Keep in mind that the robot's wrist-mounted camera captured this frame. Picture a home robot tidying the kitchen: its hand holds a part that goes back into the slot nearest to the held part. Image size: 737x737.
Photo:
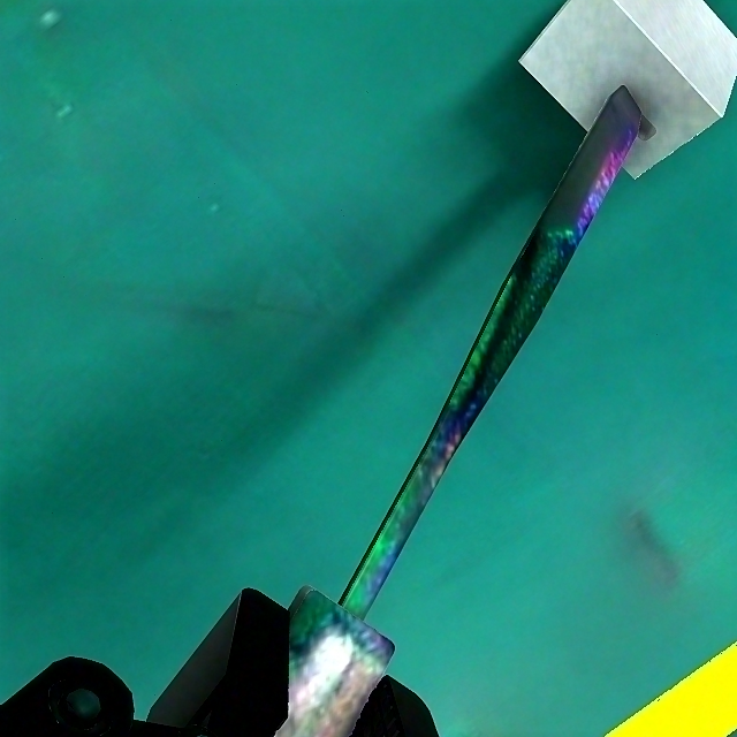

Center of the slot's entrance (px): (632, 117)
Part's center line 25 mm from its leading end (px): (601, 153)
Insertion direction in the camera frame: [0.50, -0.72, 0.48]
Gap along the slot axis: 1.1 mm
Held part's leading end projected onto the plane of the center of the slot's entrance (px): (631, 99)
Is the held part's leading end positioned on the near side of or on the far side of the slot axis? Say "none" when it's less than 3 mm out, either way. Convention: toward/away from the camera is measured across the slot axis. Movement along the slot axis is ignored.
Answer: Near side
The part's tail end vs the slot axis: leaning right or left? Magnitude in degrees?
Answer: 0°
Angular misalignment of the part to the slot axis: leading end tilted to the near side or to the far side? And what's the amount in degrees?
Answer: Near side, 4°
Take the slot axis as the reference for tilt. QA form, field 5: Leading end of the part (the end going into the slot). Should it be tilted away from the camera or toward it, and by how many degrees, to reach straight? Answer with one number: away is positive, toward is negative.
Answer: 4°
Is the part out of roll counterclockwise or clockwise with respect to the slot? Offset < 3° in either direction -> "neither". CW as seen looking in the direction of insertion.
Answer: Clockwise
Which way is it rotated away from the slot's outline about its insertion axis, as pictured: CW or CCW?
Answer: CW
